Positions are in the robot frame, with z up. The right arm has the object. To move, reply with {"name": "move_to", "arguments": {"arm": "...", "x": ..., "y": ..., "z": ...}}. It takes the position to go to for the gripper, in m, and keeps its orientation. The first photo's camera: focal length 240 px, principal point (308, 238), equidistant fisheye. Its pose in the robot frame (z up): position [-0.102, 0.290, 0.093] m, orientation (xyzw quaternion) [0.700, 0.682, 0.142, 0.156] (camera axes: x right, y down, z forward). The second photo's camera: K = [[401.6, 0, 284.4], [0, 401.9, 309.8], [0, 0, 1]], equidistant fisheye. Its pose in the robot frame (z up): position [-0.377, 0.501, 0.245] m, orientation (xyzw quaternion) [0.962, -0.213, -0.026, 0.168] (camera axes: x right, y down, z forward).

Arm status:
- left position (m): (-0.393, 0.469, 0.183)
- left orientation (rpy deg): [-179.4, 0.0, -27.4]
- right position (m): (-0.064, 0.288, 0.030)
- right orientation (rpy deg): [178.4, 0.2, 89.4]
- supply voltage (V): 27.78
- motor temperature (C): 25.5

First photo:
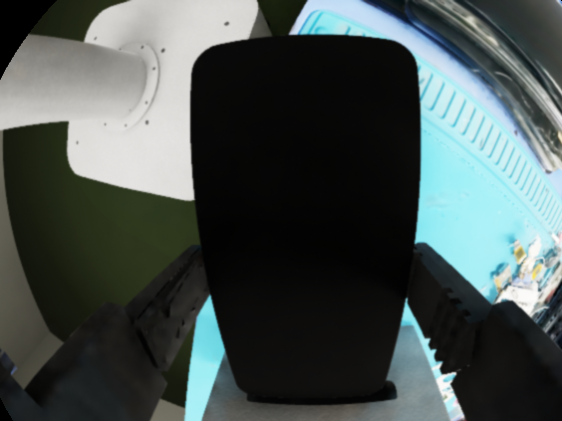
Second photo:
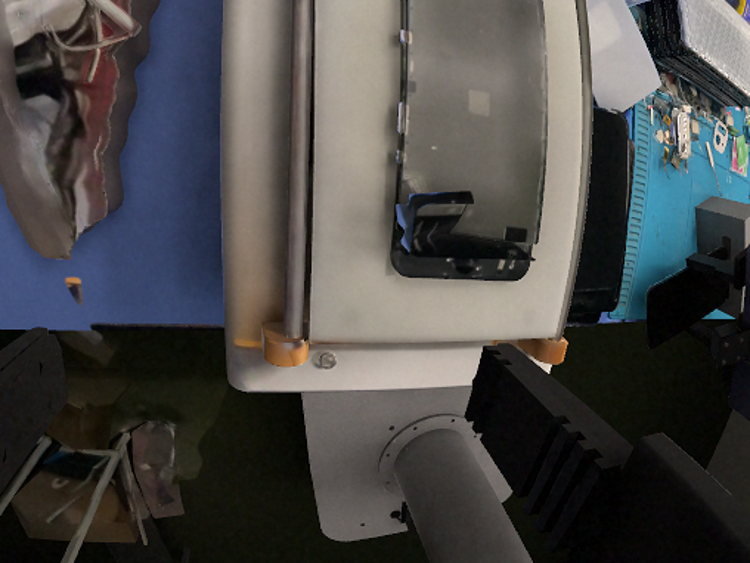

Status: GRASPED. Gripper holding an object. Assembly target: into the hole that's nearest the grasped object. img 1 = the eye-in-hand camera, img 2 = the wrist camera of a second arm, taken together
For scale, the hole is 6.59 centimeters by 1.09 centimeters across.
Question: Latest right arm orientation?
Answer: [178.4, 0.2, 89.4]

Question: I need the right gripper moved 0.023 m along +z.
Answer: {"name": "move_to", "arguments": {"arm": "right", "x": -0.064, "y": 0.288, "z": 0.053}}
